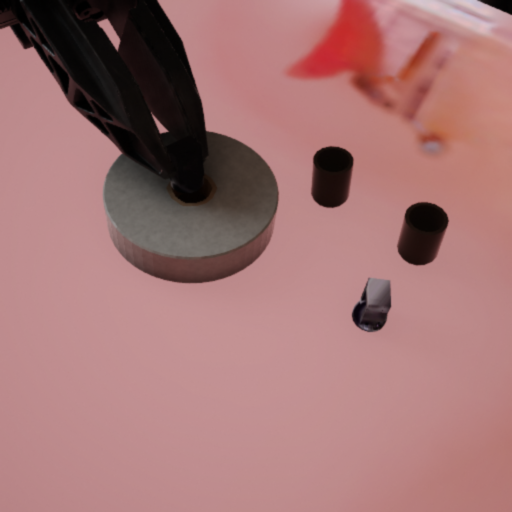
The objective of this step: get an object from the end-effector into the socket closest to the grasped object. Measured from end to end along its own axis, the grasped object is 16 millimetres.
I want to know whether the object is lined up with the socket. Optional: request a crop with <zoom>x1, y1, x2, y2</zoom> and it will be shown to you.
<zoom>130, 110, 230, 210</zoom>
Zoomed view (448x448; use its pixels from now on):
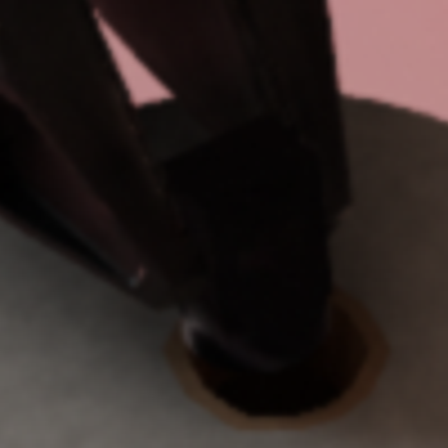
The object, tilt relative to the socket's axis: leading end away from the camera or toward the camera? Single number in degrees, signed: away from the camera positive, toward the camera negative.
-6.4
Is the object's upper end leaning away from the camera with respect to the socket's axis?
Yes
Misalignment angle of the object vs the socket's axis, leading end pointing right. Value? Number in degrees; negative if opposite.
5.2
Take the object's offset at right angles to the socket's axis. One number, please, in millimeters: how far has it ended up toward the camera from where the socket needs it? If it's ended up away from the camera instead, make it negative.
+1 mm
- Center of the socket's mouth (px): (277, 350)
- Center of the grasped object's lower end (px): (257, 328)
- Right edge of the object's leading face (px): (332, 323)
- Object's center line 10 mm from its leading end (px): (244, 226)
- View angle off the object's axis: 49.9 degrees
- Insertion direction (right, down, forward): [-0.08, 0.60, 0.80]
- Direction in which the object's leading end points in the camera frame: [0.02, 0.68, 0.73]
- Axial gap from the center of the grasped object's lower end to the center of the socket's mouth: 3 mm
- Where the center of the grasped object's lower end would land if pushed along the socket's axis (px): (258, 357)
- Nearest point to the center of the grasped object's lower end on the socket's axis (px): (277, 321)
